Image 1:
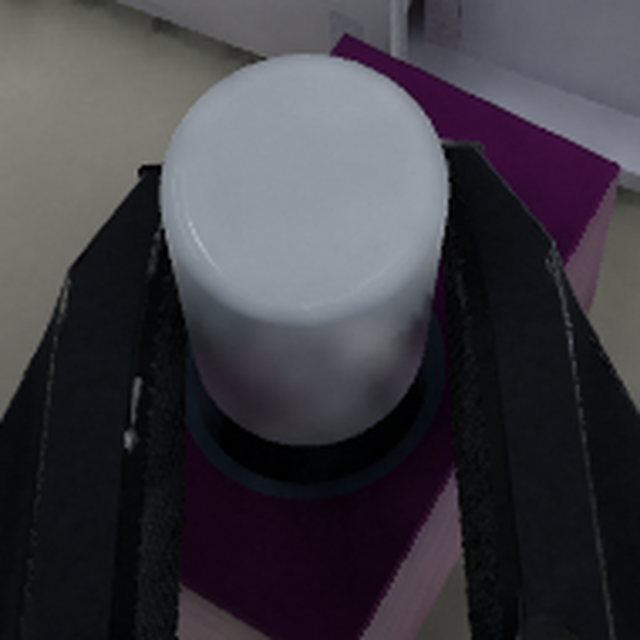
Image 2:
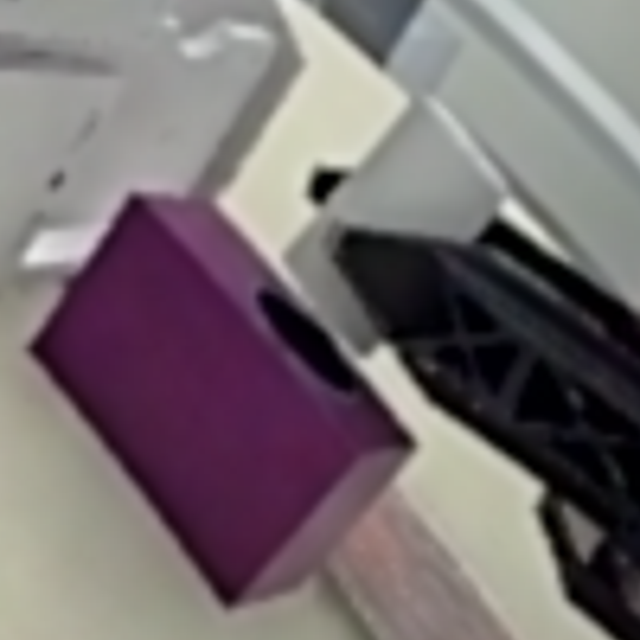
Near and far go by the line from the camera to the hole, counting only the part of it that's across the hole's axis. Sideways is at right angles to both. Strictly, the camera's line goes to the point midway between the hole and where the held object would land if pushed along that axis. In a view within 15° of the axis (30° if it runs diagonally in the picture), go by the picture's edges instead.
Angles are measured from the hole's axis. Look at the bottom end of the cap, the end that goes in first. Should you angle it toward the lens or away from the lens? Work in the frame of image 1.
toward
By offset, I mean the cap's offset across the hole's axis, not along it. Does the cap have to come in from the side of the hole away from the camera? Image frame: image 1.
Yes
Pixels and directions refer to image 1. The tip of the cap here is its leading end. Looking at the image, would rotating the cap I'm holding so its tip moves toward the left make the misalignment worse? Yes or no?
Yes
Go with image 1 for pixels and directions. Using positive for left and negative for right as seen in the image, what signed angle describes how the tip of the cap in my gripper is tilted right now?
2°
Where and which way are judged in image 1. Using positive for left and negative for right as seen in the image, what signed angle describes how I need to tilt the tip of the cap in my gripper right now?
-2°
